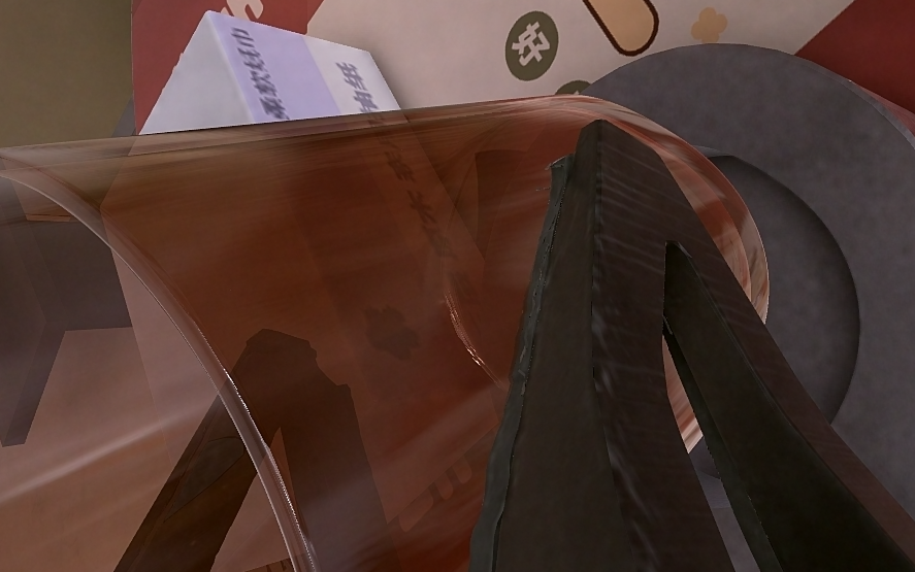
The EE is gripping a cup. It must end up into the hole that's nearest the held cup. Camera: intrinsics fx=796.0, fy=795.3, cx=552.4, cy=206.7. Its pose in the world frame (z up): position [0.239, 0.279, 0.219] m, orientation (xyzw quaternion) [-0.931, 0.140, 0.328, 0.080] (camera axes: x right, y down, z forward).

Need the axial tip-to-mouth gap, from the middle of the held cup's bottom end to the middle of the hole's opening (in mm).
19.8
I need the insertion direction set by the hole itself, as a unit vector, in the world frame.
[0.00, 0.00, -1.00]
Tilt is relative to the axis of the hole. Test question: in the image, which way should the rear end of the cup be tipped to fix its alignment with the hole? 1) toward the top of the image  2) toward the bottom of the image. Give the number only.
1
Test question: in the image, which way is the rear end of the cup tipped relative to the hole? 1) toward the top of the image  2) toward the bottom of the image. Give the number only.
2
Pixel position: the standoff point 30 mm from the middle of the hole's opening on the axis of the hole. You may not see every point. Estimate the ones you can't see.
[583, 331]
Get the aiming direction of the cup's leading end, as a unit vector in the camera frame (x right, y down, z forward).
[0.54, -0.19, 0.82]
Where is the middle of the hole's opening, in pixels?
[678, 321]
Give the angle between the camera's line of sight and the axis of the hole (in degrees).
30.7
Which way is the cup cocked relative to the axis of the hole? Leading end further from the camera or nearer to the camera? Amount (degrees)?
4.5 degrees further
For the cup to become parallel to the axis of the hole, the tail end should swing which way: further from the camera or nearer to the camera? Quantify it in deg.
4.5 degrees further
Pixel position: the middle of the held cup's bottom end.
[590, 278]
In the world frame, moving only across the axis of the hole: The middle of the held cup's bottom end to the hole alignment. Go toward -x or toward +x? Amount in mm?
3.6 mm +x
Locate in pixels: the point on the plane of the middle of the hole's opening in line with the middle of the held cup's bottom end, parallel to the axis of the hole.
[650, 276]
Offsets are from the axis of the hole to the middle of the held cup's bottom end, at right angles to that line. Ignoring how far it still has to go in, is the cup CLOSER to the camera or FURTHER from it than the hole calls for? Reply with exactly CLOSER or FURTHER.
FURTHER
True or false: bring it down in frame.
True
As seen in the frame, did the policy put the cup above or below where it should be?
Above
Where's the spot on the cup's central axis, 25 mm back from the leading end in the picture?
[507, 321]
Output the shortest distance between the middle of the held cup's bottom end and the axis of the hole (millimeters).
10.4
